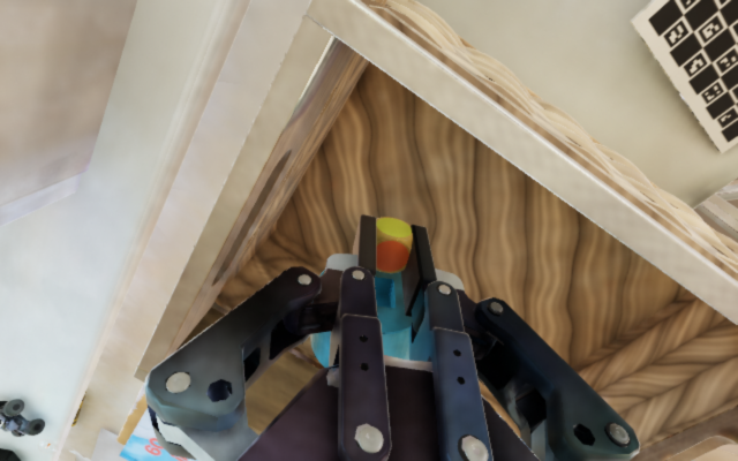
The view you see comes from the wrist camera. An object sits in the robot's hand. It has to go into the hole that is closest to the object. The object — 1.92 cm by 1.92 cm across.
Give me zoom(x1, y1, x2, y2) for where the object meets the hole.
zoom(290, 200, 430, 340)
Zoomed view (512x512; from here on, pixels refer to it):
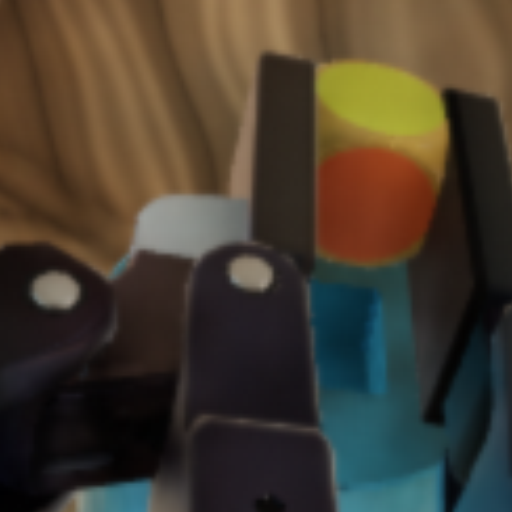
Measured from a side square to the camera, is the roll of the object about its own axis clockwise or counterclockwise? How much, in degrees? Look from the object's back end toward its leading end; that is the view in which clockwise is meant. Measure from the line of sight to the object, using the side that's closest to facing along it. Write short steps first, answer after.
Across its leading end, its midline runs from [273, 211] to [417, 235]
Square to the camera, that would run from [275, 203] to [416, 244]
So it's rolled about 11° counterclockwise
Final answer: Counterclockwise, 11°
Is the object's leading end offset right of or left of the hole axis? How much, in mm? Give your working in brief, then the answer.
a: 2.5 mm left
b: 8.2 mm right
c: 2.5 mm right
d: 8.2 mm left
Leading end at [345, 223], hole at [305, 329]
Gap along the axis ≈ 18.9 mm
Pushed straight in, it lands at [322, 335]
Its miss has a component of 18.0 px right
Scale that way ≈ 7.29 px/mm
Offset = 18.0 / 7.29 = 2.5 mm
Final answer: c
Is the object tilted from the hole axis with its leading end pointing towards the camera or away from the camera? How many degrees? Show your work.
If it were straight, the object would be seen about 55° from end-on
It's seen about 56° from end-on
Its back end leans 56 - 55 = 1° away from the camera, so its leading end points towards the camera
Final answer: Towards, 1°
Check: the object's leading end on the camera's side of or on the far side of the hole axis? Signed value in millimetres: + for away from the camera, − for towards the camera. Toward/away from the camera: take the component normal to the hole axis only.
-0.4
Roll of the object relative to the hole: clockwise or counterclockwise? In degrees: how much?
Counterclockwise, 1°
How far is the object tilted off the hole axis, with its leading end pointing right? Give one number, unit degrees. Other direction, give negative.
-3
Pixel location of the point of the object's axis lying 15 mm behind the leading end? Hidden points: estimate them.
[372, 126]
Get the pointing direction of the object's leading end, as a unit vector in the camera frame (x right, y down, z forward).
[-0.21, 0.84, 0.50]
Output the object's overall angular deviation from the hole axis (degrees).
3°
